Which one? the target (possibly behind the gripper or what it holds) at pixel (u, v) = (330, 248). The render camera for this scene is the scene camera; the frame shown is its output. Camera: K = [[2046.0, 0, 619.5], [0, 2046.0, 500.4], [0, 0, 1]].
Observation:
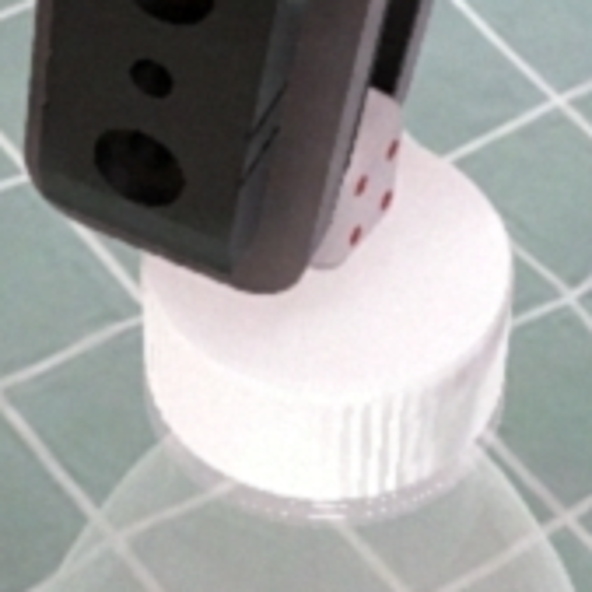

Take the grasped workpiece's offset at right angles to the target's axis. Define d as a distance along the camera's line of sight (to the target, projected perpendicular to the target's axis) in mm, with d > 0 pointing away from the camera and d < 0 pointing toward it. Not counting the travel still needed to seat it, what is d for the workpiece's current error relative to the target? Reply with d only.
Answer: -0.6

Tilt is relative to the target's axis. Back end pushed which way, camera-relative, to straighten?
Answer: Toward the camera.

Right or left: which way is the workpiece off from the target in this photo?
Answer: It's off to the left.

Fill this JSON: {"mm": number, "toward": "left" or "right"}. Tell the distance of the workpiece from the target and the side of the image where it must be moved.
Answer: {"mm": 2.2, "toward": "right"}

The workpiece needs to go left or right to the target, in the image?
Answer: Right
